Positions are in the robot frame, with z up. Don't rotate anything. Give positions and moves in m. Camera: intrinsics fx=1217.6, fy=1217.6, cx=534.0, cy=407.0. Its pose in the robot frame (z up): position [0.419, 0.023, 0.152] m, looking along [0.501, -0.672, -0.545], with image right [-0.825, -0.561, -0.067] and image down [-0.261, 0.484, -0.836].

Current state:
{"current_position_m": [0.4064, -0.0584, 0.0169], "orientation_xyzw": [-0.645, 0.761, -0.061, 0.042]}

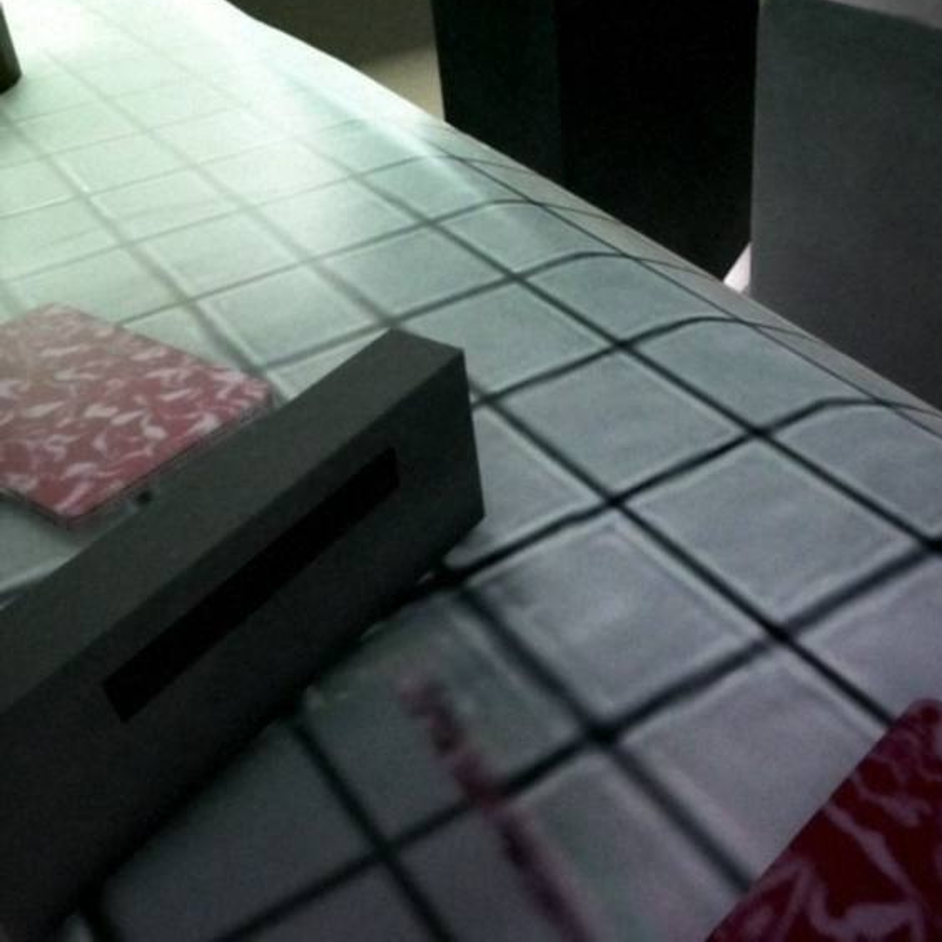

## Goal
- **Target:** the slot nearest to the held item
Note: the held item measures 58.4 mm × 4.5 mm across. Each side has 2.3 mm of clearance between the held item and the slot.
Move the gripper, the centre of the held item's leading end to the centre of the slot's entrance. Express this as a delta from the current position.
[0.0895, -0.0036, -0.0005]

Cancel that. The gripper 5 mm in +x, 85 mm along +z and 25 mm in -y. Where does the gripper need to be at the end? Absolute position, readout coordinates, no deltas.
[0.4114, -0.0834, 0.1019]
